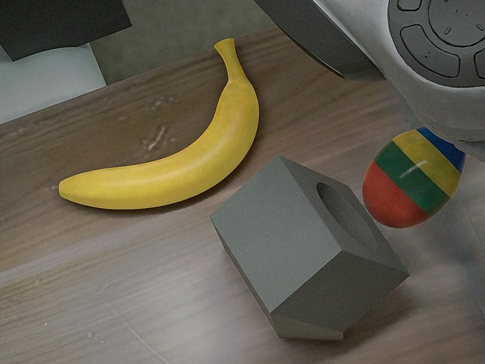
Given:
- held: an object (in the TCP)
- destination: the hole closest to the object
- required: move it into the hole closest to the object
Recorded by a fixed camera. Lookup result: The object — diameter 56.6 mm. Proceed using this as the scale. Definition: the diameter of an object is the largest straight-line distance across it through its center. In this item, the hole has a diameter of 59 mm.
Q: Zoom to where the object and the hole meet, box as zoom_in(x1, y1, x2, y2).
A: zoom_in(235, 80, 485, 330)
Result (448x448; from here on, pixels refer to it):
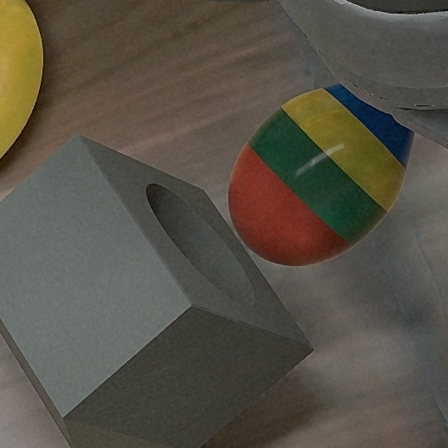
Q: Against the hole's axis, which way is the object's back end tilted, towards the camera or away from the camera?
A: Away
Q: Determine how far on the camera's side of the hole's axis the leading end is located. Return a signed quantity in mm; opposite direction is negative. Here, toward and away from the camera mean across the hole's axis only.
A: 5
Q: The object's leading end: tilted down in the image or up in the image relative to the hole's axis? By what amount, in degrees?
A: 5° down
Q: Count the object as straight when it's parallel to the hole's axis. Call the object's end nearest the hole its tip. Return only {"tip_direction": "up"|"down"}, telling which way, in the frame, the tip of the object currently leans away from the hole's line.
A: {"tip_direction": "down"}
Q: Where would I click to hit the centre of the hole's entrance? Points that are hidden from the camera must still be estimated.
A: (200, 243)
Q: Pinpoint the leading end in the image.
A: (248, 247)
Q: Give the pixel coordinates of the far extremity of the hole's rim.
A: (215, 231)
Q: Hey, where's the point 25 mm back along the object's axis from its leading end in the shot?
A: (295, 199)
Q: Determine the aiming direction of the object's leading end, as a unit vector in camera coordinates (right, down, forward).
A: [-0.69, 0.72, 0.09]
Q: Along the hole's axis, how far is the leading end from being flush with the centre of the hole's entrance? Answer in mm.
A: 14 mm
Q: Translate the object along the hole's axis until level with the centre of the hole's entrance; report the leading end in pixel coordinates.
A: (221, 271)
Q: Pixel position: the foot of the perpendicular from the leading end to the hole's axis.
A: (227, 220)
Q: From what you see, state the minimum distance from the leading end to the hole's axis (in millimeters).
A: 13
